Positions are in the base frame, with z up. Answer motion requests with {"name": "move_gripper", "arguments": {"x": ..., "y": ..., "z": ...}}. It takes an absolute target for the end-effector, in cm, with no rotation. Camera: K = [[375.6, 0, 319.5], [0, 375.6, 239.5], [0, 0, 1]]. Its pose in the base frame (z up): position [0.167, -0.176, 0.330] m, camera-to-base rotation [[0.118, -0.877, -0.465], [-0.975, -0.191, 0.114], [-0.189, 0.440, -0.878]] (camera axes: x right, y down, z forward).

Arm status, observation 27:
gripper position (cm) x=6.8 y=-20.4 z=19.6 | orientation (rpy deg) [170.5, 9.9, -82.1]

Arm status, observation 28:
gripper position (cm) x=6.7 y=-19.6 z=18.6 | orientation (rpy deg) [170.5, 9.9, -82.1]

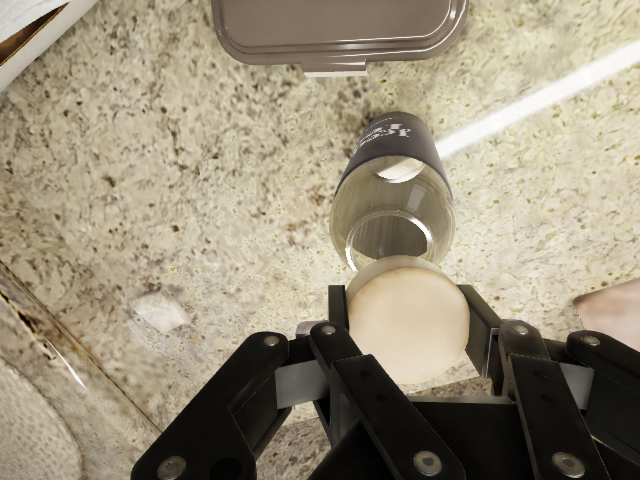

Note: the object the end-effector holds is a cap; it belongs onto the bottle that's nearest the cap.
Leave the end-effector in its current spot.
{"name": "move_gripper", "arguments": {"x": 6.7, "y": -19.6, "z": 18.6}}
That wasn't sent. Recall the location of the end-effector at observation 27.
x=6.8 y=-20.4 z=19.6
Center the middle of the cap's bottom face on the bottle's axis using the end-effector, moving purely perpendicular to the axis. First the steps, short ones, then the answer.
Now at x=6.7 y=-19.6 z=18.6
Move by x=1.7 y=0.8 z=0.0
x: 6.7 + 1.7 = 8.4
y: -19.6 + 0.8 = -18.8
z: 18.6 + 0.0 = 18.6
=> {"name": "move_gripper", "arguments": {"x": 8.4, "y": -18.8, "z": 18.6}}
